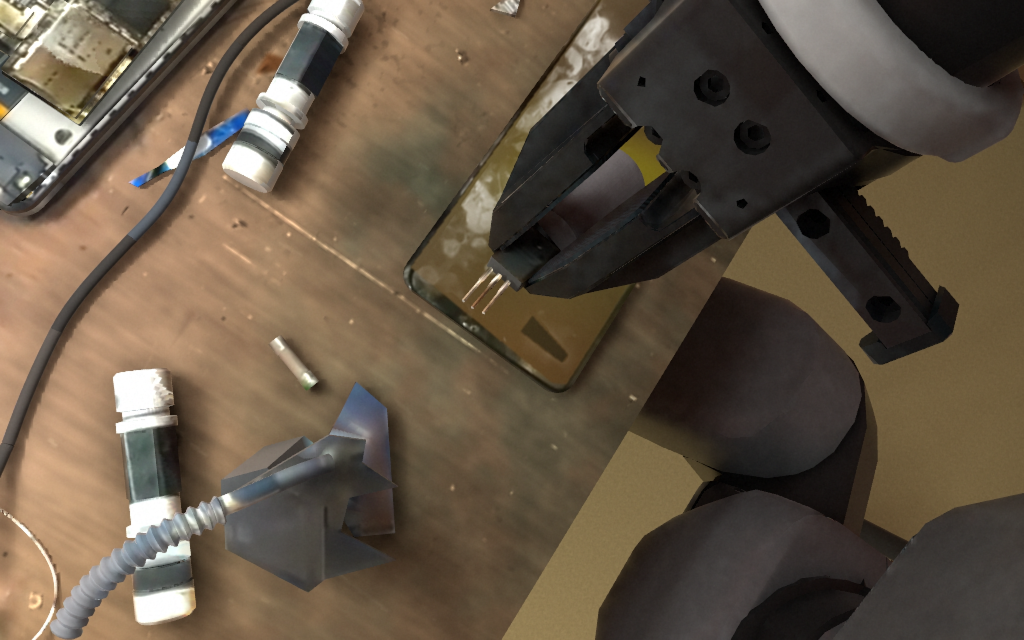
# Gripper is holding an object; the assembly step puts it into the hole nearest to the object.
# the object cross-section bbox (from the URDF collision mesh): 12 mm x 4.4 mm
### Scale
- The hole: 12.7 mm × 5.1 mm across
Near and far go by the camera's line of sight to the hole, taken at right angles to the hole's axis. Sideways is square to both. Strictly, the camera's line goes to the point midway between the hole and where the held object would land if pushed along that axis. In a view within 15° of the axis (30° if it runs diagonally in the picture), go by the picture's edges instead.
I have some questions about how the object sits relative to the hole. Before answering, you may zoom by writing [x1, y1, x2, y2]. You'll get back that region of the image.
[440, 180, 610, 350]
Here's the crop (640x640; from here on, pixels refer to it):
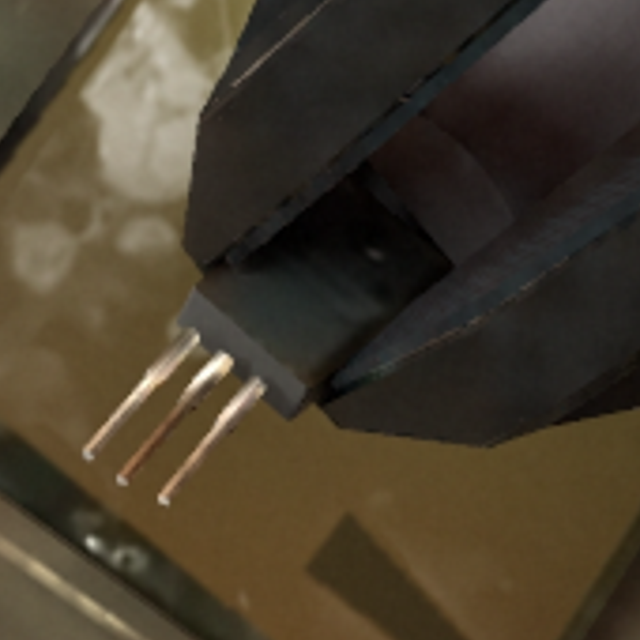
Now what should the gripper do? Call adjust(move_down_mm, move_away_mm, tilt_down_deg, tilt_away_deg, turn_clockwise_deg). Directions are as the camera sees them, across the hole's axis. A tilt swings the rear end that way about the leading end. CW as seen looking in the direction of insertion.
adjust(0.2, -0.2, 0, 0, 15)
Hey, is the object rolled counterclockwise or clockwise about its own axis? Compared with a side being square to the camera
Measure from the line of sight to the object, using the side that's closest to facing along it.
counterclockwise
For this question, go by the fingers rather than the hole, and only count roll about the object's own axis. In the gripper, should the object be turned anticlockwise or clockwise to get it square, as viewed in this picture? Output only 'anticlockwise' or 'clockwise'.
clockwise
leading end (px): (387, 234)
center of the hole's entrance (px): (396, 230)
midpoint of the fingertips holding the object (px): (274, 325)
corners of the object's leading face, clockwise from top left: (337, 164), (459, 270), (436, 303), (317, 199)
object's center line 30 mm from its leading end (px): (135, 466)
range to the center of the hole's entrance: 21.9 cm
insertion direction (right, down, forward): [0.58, -0.58, 0.58]
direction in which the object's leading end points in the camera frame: [0.58, -0.57, 0.57]
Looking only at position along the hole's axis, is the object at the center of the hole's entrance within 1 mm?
yes
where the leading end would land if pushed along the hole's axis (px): (392, 229)
